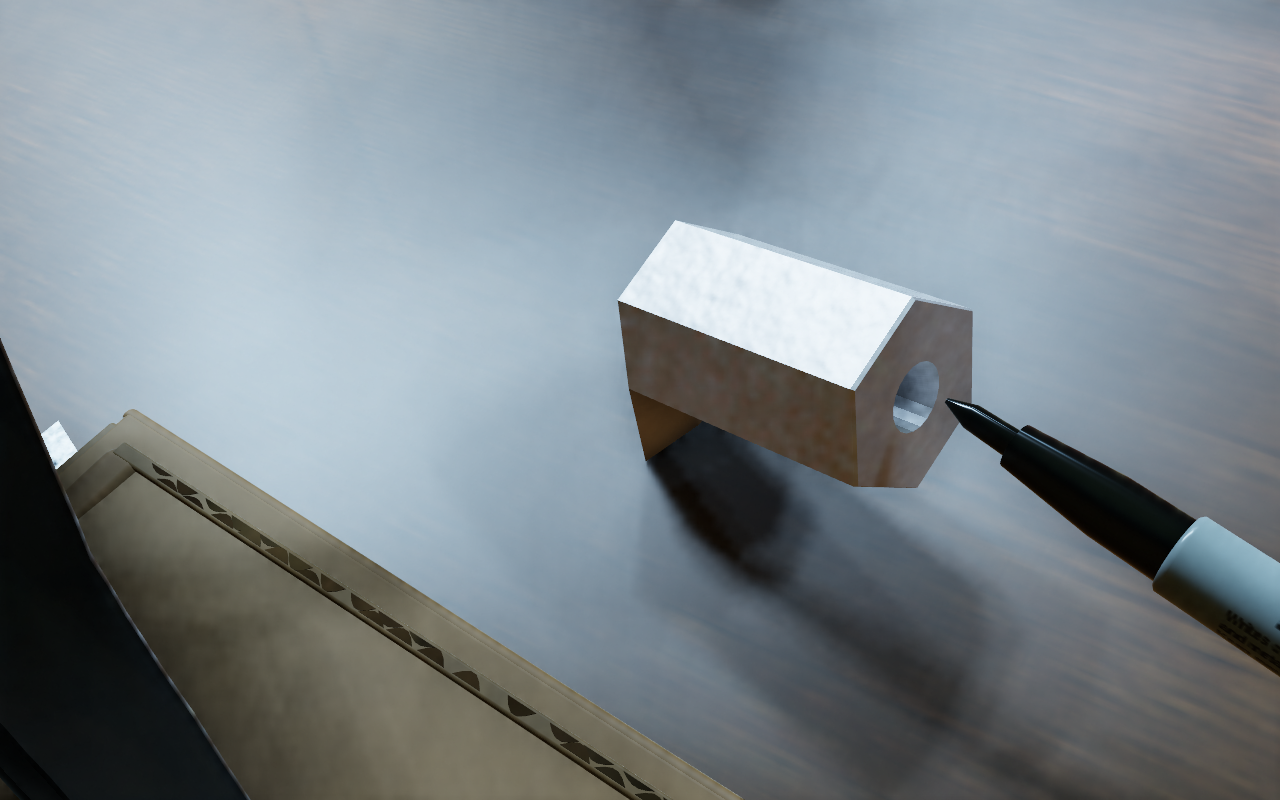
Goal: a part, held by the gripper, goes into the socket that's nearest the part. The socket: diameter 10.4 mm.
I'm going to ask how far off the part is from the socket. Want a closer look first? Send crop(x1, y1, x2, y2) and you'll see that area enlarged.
crop(800, 210, 1210, 620)
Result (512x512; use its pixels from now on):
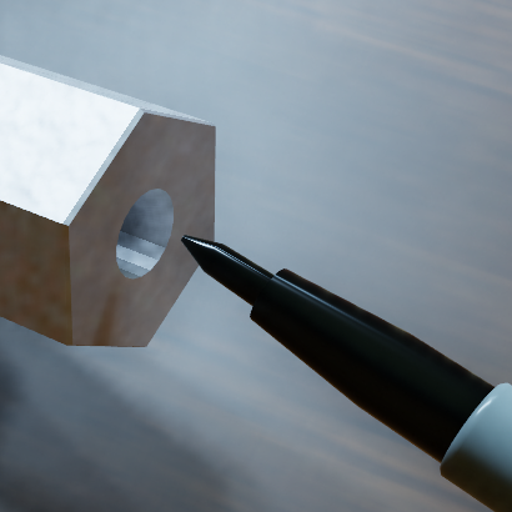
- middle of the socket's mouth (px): (145, 233)
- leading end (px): (183, 237)
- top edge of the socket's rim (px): (162, 189)
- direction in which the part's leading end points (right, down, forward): [-0.72, -0.53, 0.45]
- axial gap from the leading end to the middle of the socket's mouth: 6.5 mm
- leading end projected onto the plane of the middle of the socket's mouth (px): (133, 219)
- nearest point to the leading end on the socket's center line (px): (194, 252)
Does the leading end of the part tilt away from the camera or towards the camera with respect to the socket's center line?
towards
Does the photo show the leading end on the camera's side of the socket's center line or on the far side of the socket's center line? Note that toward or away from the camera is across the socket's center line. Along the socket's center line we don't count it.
camera's side
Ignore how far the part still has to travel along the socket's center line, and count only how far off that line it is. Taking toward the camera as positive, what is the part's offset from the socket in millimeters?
3.5 mm
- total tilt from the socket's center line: 17.4°
